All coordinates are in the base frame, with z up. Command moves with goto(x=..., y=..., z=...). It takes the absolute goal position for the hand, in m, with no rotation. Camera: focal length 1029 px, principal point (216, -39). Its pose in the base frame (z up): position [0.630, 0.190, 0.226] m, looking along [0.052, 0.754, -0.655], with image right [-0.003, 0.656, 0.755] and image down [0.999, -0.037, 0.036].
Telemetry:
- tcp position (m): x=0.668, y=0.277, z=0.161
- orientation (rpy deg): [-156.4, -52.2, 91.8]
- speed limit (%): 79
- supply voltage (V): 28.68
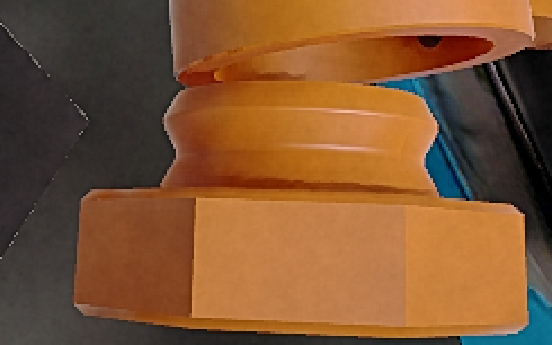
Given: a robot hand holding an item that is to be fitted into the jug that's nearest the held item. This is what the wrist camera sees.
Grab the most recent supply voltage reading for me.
28.68 V
